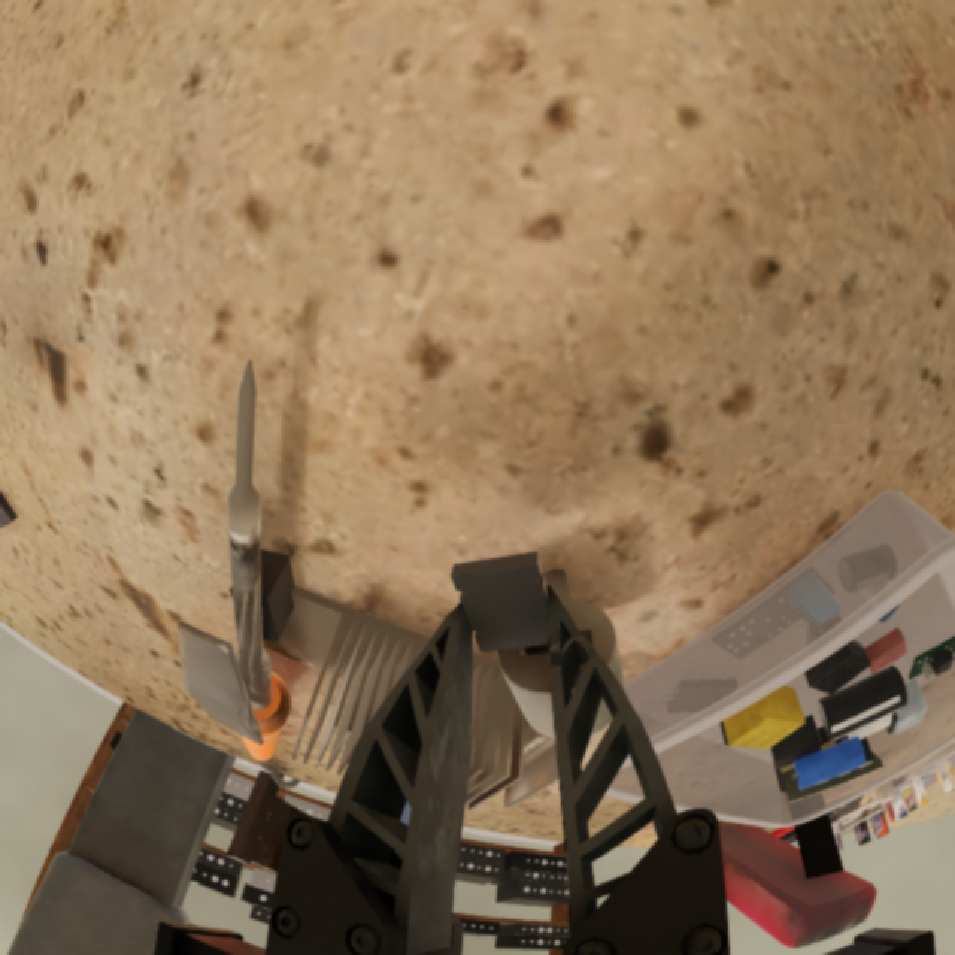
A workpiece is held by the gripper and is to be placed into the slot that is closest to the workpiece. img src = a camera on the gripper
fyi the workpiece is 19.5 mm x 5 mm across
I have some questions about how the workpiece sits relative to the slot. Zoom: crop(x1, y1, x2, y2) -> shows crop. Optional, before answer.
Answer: crop(450, 540, 640, 730)
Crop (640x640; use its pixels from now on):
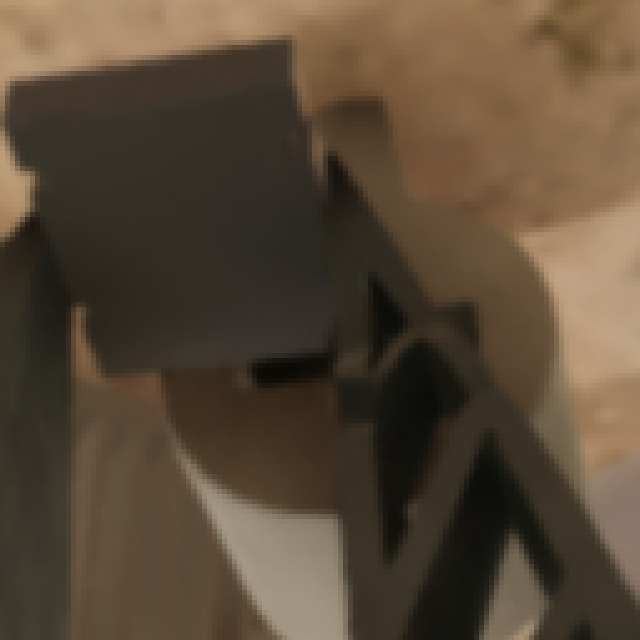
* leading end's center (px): (238, 368)
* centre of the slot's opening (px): (355, 346)
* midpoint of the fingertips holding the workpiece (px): (193, 192)
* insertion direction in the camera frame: [0.30, 0.81, 0.50]
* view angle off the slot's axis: 39 deg
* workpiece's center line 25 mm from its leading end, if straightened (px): (145, 144)
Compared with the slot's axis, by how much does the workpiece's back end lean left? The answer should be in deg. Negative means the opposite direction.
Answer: -3
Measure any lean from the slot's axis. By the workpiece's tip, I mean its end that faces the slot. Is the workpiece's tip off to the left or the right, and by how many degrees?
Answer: The left, 3°
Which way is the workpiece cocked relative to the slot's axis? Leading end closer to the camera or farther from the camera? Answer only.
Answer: closer
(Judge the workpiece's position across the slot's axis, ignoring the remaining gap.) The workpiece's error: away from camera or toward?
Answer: Toward the camera.
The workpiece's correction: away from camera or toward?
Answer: Away from the camera.
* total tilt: 5 deg
